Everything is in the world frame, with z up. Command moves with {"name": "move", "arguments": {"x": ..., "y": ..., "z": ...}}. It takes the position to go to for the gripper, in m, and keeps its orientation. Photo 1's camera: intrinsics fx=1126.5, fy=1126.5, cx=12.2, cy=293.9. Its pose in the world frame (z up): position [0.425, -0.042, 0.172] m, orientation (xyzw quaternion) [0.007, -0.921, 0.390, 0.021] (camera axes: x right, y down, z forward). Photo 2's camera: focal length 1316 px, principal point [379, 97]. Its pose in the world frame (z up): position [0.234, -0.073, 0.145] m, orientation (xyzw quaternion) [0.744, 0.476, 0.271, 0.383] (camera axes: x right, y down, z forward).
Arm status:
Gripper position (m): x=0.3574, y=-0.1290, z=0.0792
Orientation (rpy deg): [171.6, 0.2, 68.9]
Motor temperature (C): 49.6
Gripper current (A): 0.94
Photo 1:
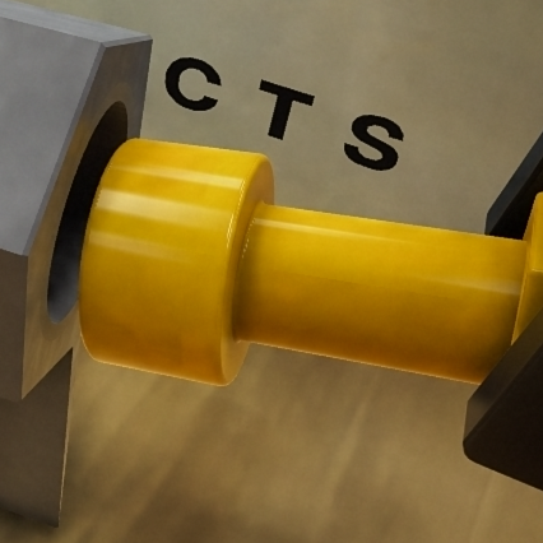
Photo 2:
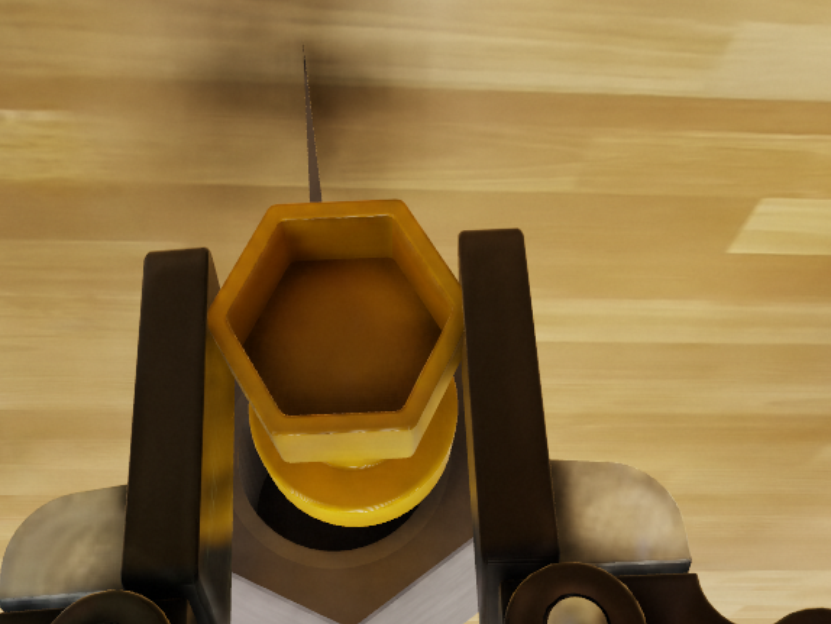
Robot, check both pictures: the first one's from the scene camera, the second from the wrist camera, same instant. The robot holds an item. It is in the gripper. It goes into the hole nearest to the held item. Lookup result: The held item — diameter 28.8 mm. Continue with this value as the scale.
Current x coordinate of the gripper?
0.3574 m
